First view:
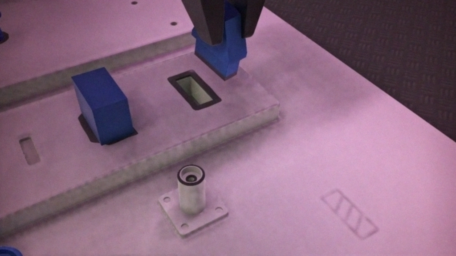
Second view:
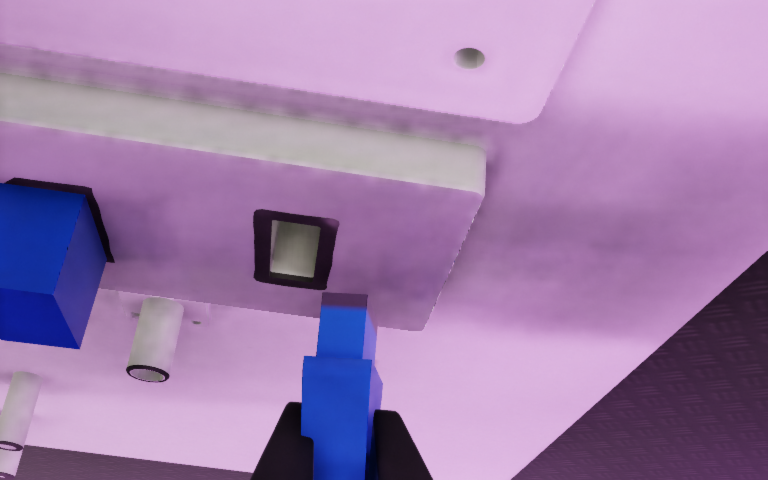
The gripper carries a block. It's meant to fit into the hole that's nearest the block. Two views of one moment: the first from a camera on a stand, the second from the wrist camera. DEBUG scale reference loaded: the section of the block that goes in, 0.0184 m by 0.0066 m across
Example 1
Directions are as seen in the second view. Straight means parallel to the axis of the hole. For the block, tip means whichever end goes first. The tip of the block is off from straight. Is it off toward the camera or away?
toward

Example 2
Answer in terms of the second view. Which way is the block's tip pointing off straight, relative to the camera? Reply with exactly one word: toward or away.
toward

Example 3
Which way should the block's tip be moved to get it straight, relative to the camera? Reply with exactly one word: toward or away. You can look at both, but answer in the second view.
away

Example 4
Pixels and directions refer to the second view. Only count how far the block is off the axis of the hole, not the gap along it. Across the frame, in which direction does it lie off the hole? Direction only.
right

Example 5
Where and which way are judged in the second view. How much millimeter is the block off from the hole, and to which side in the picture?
10.1 mm to the right

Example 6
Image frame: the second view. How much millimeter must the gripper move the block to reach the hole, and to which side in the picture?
10.1 mm to the left

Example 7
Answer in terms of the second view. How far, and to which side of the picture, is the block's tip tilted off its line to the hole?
2° to the left

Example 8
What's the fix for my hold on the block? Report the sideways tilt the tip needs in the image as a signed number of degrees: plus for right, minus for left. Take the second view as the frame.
2°

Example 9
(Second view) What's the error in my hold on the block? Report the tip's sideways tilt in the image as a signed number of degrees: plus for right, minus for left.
-2°
